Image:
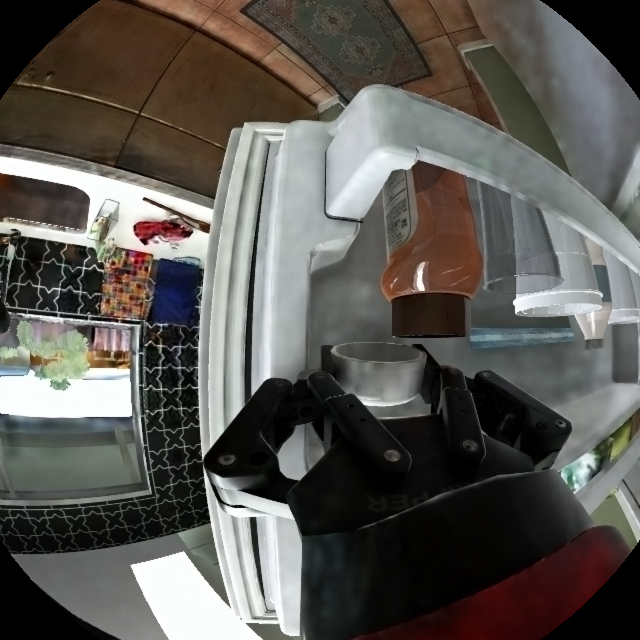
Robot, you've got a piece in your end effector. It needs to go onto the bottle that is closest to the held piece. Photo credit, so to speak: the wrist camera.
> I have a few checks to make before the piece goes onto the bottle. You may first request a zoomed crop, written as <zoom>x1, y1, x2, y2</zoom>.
<zoom>190, 200, 520, 530</zoom>
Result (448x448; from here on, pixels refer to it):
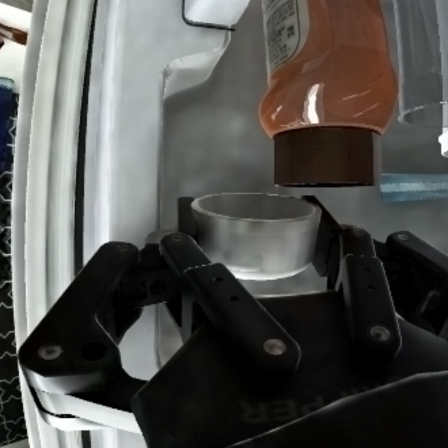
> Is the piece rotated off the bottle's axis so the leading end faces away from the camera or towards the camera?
Towards
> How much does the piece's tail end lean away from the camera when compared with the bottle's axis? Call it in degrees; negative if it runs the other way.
11
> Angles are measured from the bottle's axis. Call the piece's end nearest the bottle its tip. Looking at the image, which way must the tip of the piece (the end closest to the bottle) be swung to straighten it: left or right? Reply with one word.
left
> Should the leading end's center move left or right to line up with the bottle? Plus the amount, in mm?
30.2 mm right
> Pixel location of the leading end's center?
[256, 204]
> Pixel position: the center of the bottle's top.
[327, 185]
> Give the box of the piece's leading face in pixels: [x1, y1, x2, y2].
[191, 192, 321, 221]
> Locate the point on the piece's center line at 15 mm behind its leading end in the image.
[254, 239]
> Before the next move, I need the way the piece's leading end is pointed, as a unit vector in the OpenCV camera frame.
[0.02, -0.99, -0.10]
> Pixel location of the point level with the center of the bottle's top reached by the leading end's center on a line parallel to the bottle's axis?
[256, 185]
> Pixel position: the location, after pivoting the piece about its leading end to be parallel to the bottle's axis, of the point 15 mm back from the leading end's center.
[255, 240]
